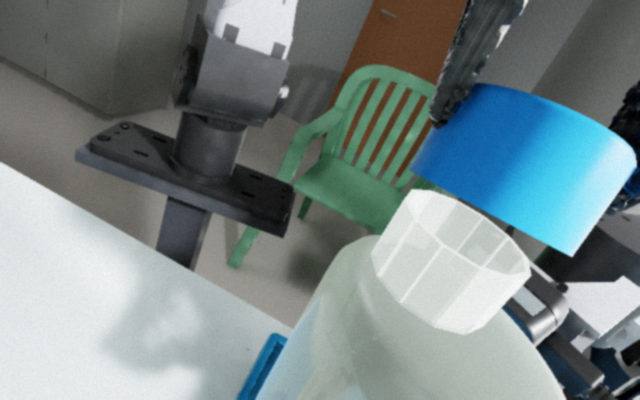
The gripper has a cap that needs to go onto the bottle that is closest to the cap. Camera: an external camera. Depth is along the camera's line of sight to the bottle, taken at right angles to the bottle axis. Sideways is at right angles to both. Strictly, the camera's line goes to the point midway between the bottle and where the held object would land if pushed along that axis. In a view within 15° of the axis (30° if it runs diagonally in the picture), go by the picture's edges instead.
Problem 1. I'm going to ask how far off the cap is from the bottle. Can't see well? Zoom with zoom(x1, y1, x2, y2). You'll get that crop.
zoom(310, 50, 610, 350)
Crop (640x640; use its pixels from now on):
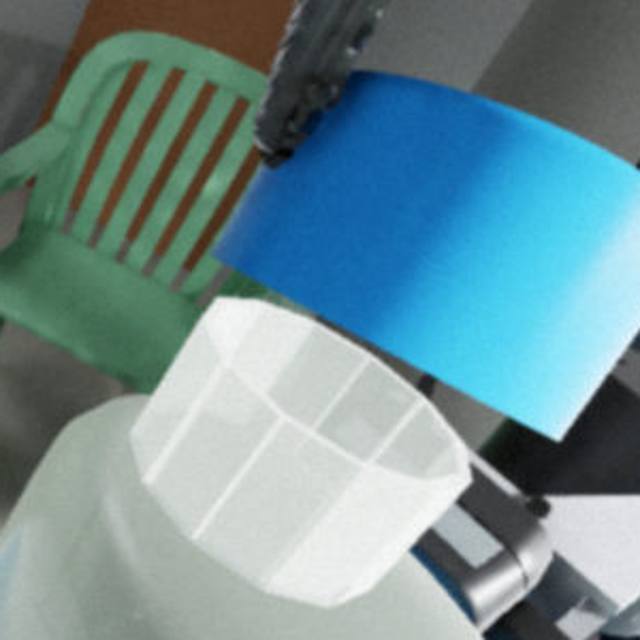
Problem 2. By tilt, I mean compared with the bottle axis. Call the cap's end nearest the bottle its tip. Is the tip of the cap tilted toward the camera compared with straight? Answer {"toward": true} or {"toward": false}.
{"toward": true}
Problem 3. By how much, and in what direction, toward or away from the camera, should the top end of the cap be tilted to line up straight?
16° toward the camera
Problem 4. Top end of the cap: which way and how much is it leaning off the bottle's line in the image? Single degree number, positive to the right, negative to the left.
-5°
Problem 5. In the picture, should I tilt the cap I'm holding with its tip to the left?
Yes
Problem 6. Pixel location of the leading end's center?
[368, 339]
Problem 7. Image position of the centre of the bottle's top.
[333, 381]
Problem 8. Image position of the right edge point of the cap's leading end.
[554, 439]
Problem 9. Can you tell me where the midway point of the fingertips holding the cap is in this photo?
[428, 239]
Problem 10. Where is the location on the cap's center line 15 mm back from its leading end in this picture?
[448, 214]
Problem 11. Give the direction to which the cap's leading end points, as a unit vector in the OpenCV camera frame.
[-0.46, 0.87, 0.19]
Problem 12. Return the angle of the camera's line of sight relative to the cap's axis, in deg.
90
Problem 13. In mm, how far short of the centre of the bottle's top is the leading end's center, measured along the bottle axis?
6 mm
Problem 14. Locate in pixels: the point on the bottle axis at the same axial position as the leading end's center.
[366, 337]
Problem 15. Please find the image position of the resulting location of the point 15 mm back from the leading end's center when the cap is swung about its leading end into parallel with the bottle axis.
[460, 219]
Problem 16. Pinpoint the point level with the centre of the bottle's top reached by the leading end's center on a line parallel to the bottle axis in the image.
[335, 383]
